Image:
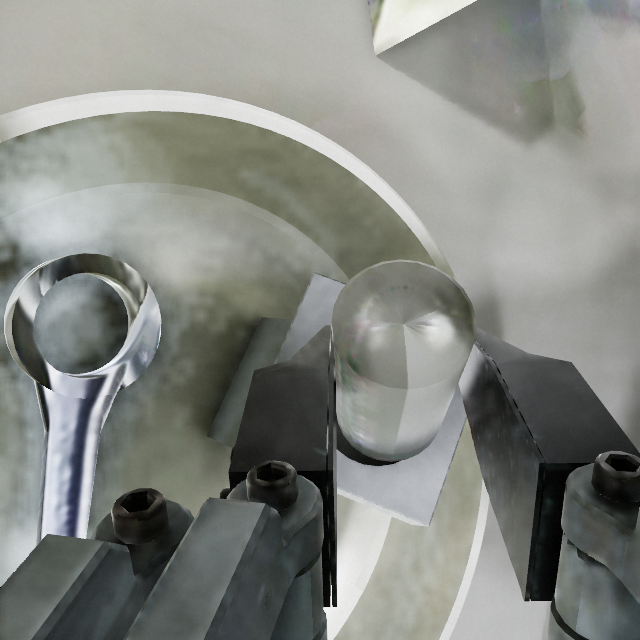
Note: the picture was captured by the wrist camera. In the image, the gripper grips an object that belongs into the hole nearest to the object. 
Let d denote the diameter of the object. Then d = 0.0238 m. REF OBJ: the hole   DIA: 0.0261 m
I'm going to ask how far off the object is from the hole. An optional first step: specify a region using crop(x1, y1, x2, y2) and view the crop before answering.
crop(260, 240, 520, 500)
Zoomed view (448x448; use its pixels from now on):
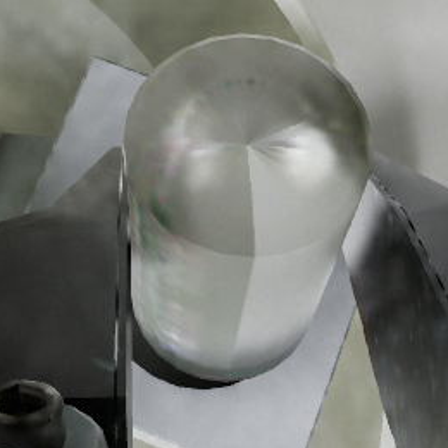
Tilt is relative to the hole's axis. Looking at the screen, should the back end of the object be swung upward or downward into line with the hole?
downward
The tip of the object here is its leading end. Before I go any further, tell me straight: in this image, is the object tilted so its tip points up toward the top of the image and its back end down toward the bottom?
No
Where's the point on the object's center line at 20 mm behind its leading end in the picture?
(231, 238)
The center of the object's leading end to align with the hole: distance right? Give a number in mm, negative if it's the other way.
-2.7
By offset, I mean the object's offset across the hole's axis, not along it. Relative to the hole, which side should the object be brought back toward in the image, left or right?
Left
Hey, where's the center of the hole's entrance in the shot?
(200, 289)
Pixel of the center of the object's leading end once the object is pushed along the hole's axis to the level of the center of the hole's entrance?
(220, 296)
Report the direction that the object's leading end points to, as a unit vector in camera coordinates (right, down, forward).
[0.04, 0.44, 0.89]
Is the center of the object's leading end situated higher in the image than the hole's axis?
no
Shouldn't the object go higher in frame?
Yes
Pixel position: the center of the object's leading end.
(222, 293)
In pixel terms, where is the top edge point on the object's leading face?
(218, 209)
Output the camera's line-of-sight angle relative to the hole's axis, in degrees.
9
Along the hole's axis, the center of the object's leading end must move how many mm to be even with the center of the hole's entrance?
Hard to tell when looking along the axis: probably 0 to 12 mm. A look from the side would settle it.
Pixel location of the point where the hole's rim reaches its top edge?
(198, 194)
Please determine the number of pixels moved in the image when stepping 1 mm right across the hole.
7.5
